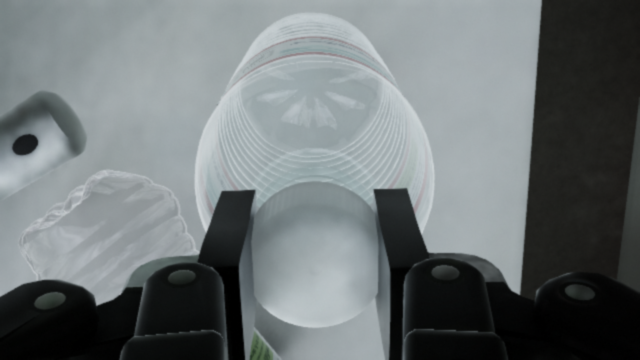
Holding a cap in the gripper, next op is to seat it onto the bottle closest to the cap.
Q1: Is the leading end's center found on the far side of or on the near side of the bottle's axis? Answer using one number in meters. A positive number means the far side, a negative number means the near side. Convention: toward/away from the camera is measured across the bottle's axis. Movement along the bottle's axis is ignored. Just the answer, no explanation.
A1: 0.0002
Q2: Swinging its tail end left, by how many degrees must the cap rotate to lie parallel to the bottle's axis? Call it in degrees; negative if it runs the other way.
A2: -1
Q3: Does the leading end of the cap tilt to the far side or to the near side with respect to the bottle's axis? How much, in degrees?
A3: 4° to the near side
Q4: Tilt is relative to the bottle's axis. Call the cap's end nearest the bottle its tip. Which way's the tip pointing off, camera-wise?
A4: Toward the camera.
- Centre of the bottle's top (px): (315, 230)
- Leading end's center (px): (315, 243)
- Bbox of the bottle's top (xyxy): [249, 167, 381, 290]
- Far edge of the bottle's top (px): (317, 291)
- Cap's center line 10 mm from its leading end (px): (315, 266)
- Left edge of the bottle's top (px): (248, 233)
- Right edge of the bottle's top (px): (381, 228)
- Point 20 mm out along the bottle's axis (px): (316, 269)
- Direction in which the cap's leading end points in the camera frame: [0.00, -0.37, 0.93]
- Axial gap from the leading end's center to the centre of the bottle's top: 0.0066 m
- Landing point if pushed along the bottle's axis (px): (315, 231)
